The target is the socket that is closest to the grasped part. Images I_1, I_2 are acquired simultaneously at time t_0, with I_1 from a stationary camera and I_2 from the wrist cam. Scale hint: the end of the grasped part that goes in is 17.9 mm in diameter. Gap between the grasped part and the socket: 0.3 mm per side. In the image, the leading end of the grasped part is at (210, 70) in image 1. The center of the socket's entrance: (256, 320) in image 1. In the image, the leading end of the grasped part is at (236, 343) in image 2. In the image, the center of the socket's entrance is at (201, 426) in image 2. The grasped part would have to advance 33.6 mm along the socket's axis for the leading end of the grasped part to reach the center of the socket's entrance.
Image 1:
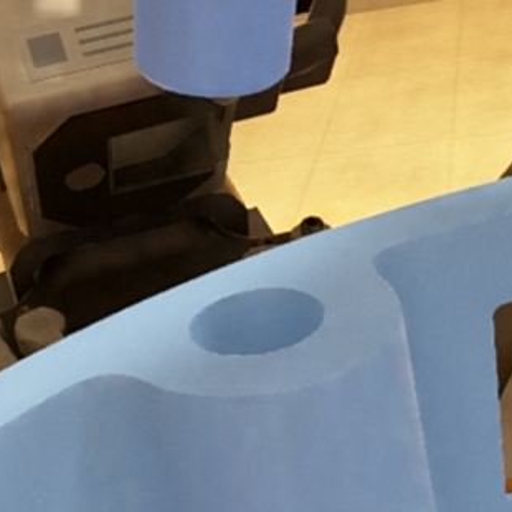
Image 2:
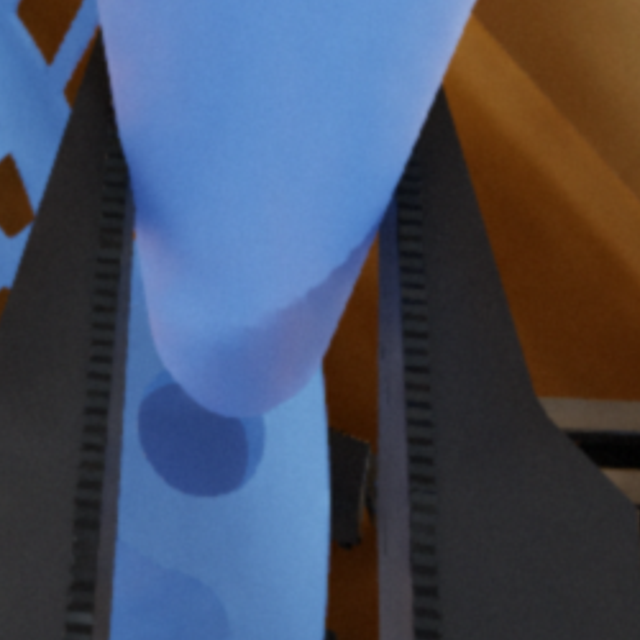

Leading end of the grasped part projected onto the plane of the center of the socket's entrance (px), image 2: (192, 410)
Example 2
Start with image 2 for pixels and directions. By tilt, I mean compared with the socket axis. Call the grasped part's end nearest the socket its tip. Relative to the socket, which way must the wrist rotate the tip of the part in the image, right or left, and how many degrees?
Left, 10 degrees
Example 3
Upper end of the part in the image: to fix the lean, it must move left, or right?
right
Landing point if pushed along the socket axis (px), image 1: (248, 329)
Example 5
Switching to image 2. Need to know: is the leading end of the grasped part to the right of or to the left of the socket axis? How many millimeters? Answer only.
Left, 1 mm
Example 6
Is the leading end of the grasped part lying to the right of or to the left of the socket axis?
Left
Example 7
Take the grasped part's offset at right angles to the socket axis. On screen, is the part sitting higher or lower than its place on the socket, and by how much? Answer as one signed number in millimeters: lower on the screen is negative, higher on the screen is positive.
+2 mm
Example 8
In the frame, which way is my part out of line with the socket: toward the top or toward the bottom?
top
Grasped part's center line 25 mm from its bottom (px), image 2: (240, 307)
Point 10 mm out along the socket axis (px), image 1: (246, 252)
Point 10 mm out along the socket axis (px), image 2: (213, 409)
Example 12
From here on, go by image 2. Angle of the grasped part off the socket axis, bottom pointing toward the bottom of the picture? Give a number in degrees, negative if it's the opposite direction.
-7
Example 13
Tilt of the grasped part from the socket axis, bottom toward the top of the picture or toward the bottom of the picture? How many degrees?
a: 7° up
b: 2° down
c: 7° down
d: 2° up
a
